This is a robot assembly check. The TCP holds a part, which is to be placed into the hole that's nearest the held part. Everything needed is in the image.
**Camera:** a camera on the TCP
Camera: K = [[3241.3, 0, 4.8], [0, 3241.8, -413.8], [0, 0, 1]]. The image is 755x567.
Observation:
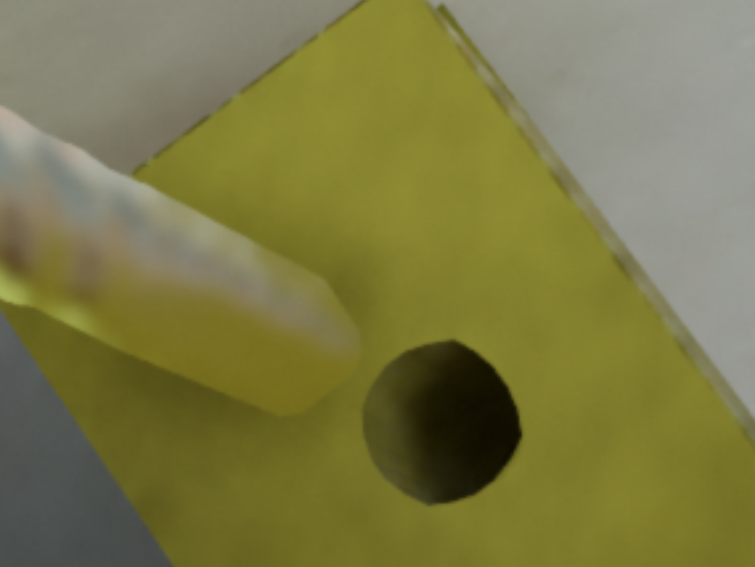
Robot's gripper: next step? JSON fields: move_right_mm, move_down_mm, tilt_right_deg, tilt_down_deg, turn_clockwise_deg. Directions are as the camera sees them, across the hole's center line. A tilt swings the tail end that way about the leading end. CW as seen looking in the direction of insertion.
{"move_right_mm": 2.1, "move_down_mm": 1.0, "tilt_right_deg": 5, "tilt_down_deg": 1, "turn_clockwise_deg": 0}
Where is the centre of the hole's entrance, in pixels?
(441, 421)
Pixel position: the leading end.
(300, 345)
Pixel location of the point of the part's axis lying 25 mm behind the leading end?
(81, 241)
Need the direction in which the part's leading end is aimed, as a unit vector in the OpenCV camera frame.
[0.39, 0.35, 0.85]
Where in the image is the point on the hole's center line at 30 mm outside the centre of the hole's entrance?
(296, 336)
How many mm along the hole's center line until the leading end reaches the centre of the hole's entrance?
Can't tell exactly from nearly end-on: about 16 to 33 mm. A look from the side would help.
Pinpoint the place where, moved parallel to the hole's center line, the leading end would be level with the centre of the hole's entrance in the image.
(396, 401)
